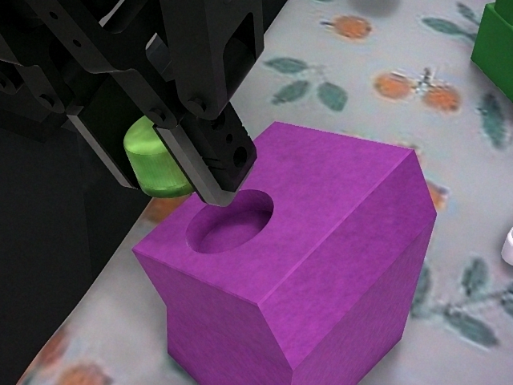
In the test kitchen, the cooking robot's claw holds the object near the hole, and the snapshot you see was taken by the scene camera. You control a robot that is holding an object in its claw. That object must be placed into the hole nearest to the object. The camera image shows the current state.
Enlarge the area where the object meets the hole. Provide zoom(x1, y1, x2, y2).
zoom(50, 90, 330, 370)
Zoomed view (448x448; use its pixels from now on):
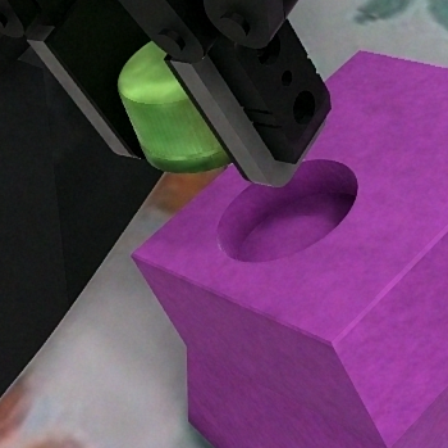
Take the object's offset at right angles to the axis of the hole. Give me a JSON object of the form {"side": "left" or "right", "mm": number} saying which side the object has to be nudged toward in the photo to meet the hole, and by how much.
{"side": "right", "mm": 5.1}
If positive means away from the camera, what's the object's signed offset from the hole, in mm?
-12.1 mm
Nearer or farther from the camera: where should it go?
farther
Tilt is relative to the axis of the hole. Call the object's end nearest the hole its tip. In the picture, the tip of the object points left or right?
left
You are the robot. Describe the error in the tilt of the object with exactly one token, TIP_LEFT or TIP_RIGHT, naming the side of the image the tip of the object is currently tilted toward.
TIP_LEFT
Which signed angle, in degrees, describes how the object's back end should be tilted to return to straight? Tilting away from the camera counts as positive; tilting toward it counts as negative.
+2.2°
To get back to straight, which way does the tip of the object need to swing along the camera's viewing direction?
Toward the camera
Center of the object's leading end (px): (215, 127)
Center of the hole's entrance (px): (286, 209)
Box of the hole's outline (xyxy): [216, 159, 358, 262]
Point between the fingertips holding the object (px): (209, 116)
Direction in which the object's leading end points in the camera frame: [0.28, 0.78, 0.56]
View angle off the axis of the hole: 57.1°
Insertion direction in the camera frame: [0.37, 0.76, 0.53]
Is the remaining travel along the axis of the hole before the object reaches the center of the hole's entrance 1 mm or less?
No
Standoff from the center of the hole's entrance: 33.1 mm
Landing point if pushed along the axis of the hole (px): (279, 247)
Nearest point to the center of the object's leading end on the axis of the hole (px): (224, 91)
